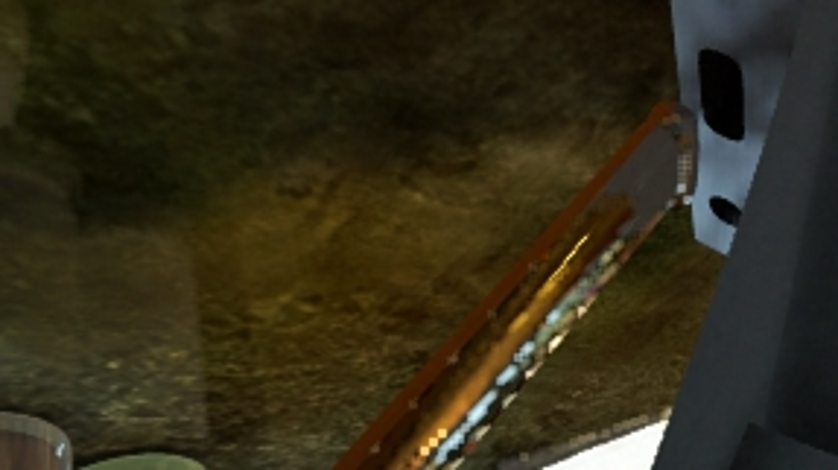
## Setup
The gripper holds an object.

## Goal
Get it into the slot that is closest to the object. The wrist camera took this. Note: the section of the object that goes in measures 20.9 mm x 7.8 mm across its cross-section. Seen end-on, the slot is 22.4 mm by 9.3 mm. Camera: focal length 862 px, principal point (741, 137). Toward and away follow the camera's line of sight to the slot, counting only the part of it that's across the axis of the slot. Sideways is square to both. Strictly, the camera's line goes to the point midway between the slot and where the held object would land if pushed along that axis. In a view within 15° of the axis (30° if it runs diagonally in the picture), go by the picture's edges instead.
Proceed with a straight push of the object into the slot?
Not yet. Swing the object's rear end 13.6° farther from the camera, pivoting on its leading end. Roll it 2.1° clockwise, as seen from its rear end. Then push it straight in.
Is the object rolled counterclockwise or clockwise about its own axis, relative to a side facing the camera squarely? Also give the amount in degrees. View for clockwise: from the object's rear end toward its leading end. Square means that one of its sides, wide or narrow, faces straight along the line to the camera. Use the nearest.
29.6° counterclockwise
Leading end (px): (682, 143)
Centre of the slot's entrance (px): (721, 96)
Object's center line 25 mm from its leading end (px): (602, 237)
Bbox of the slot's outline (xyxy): [698, 48, 744, 141]
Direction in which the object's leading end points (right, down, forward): [0.43, -0.55, 0.72]
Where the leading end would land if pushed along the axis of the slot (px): (722, 96)
